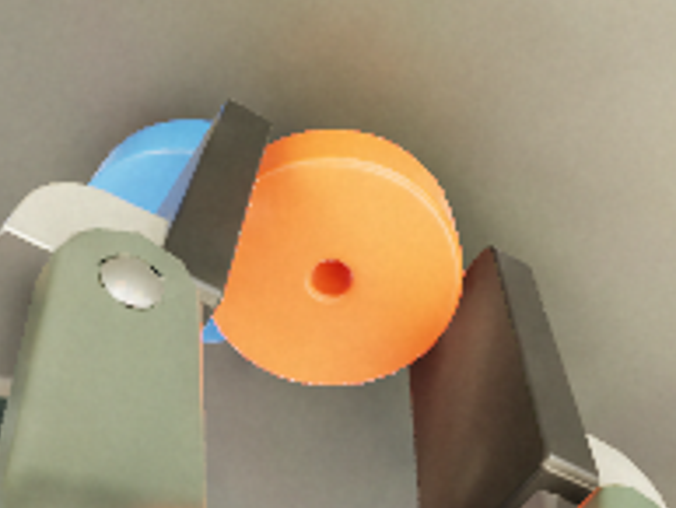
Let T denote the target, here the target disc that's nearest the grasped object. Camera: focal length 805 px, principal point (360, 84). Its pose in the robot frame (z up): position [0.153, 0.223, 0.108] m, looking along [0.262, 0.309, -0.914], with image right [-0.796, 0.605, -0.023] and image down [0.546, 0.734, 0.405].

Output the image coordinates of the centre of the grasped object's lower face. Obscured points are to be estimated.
(332, 239)

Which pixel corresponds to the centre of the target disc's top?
(190, 253)

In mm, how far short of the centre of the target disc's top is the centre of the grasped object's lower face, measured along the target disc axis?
2 mm

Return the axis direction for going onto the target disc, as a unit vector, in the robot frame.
[0.00, 0.00, -1.00]

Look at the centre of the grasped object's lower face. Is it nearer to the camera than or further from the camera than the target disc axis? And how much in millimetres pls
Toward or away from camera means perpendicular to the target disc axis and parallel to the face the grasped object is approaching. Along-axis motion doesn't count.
Nearer, 9 mm

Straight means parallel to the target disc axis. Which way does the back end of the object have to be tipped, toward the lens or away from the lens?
Away from the lens

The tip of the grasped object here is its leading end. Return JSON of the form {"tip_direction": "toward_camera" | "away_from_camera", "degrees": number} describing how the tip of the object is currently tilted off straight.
{"tip_direction": "away_from_camera", "degrees": 3}

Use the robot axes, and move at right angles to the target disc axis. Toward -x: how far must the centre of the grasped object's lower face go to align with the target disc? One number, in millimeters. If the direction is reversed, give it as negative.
-19

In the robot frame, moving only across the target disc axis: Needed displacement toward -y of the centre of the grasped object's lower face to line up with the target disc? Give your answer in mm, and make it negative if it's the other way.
9

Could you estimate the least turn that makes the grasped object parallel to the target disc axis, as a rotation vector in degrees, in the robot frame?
[-1, 3, 0]
